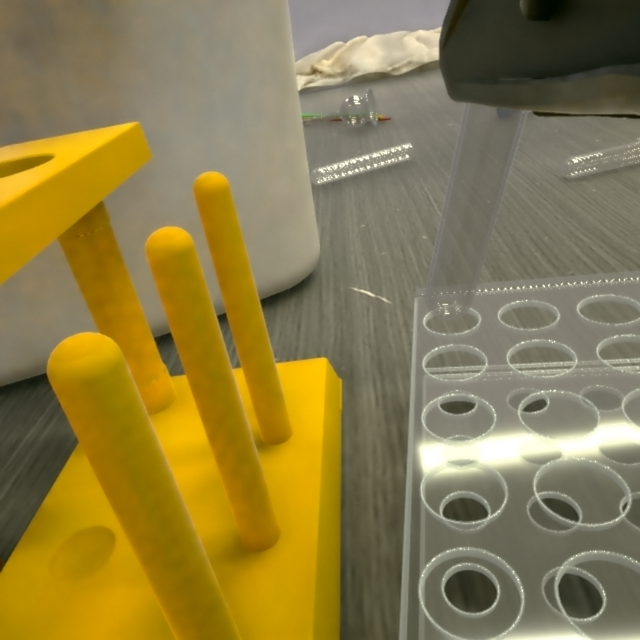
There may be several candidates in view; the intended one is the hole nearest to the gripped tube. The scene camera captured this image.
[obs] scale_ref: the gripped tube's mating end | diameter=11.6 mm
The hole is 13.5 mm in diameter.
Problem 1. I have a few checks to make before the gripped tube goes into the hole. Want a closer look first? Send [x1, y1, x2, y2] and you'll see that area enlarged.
[280, 170, 520, 410]
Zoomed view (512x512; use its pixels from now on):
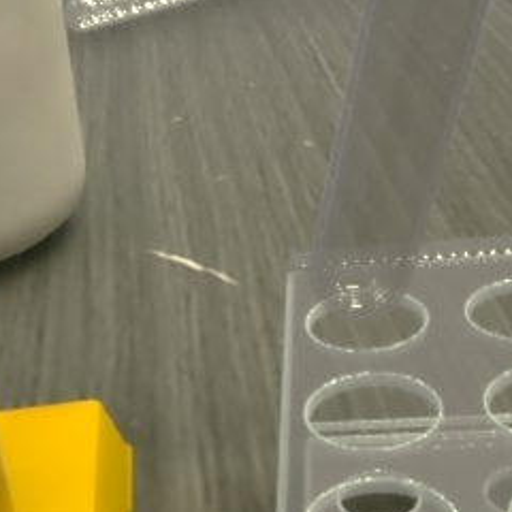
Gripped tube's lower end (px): [349, 309]
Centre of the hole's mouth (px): [365, 318]
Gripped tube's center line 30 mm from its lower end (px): [406, 82]
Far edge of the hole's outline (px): [363, 290]
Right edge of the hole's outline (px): [425, 314]
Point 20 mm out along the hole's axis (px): [355, 165]
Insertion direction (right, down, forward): [0.18, 0.86, 0.48]
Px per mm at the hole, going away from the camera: 4.2
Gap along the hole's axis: 3 mm
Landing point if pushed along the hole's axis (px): [351, 330]
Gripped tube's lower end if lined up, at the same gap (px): [364, 298]

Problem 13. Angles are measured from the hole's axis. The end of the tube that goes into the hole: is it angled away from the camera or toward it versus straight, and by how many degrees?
Away from the camera, 8.7°

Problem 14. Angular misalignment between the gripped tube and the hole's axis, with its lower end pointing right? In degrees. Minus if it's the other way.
-14.4

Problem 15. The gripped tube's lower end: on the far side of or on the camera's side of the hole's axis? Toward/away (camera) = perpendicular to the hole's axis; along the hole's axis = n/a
Camera's side
